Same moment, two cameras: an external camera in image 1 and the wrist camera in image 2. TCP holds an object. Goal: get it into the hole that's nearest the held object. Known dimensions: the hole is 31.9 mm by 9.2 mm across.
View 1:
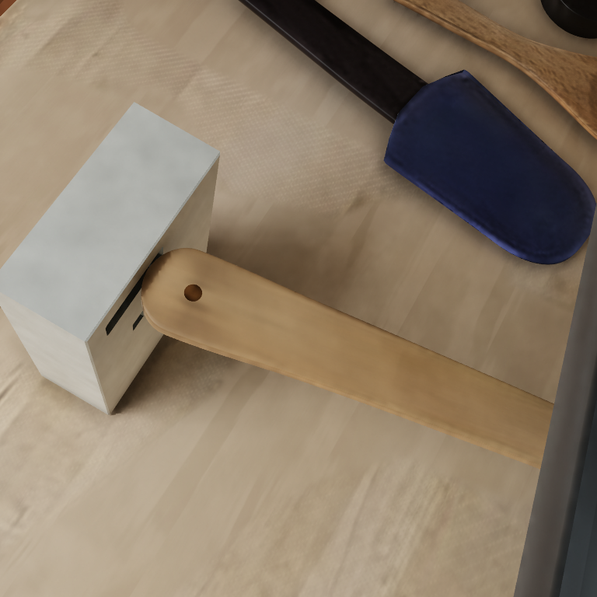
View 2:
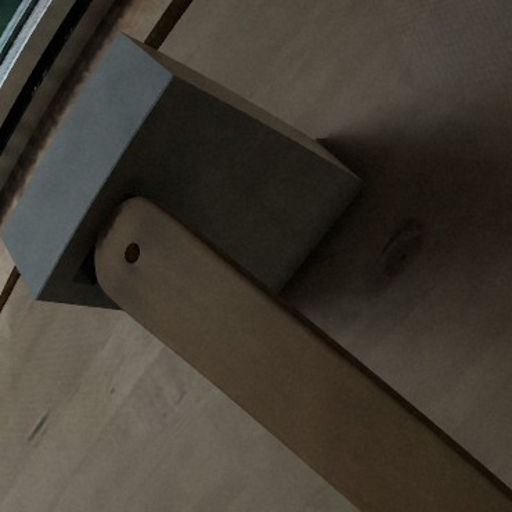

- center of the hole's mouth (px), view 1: [135, 290]
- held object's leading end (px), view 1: [145, 277]
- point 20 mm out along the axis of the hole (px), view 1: [190, 323]
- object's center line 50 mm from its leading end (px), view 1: [294, 337]
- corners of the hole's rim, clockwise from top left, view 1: [163, 245], [163, 256], [107, 336], [105, 327]
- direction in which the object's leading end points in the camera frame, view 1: [-0.92, -0.37, -0.07]
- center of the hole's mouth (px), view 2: [108, 241]
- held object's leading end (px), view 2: [108, 228]
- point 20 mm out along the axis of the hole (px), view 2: [140, 285]
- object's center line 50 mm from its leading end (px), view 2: [224, 325]
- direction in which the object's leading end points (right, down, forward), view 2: [-0.68, -0.58, 0.45]
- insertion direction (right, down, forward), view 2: [-0.57, -0.71, 0.42]
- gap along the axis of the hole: 1 mm
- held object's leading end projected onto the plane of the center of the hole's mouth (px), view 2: [107, 227]
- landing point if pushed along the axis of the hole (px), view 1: [142, 275]
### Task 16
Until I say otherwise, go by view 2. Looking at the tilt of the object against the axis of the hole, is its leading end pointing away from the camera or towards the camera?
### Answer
away
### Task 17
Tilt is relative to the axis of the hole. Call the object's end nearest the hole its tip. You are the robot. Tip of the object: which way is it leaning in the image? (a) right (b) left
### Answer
b
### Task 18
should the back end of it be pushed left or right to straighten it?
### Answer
left
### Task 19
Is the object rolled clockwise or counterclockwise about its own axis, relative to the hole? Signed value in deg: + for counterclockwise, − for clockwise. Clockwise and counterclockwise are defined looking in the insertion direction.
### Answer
1
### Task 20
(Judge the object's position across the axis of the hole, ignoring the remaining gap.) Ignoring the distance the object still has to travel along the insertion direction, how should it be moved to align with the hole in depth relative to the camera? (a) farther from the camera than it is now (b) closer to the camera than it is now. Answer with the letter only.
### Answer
a
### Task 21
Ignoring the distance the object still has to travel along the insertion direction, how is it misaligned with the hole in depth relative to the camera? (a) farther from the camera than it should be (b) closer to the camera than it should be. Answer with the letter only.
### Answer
b
